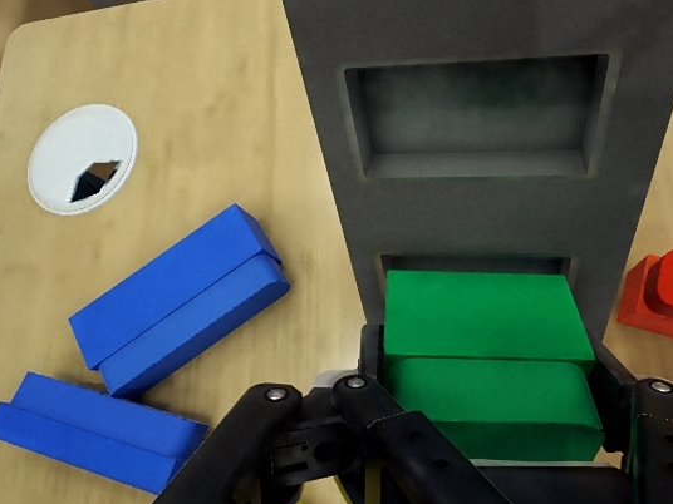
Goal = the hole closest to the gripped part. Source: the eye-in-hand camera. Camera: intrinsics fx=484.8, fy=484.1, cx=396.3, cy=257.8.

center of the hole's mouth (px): [472, 288]
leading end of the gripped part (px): [471, 303]
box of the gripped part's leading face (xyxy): [386, 269, 565, 334]
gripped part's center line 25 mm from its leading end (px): [478, 356]
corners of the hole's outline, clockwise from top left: [379, 254], [571, 256], [559, 320], [391, 314]
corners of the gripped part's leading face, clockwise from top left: [387, 269], [565, 274], [546, 334], [386, 329]
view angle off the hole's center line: 49°
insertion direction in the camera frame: [0.14, -0.71, 0.69]
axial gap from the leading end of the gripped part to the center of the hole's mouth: 7.1 mm
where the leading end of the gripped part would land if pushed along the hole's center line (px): [471, 289]
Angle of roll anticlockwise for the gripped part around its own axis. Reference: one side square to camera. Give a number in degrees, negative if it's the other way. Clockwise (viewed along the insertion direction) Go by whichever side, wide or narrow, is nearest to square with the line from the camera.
-13
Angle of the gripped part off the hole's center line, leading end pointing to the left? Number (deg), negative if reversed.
8
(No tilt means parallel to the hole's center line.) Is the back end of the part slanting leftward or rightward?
It slants rightward.
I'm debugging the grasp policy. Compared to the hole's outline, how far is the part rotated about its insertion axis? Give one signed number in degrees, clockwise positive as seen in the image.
8°
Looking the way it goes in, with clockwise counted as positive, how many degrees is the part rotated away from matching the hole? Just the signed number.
+8
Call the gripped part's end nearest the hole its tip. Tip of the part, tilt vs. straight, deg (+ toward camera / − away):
-6°
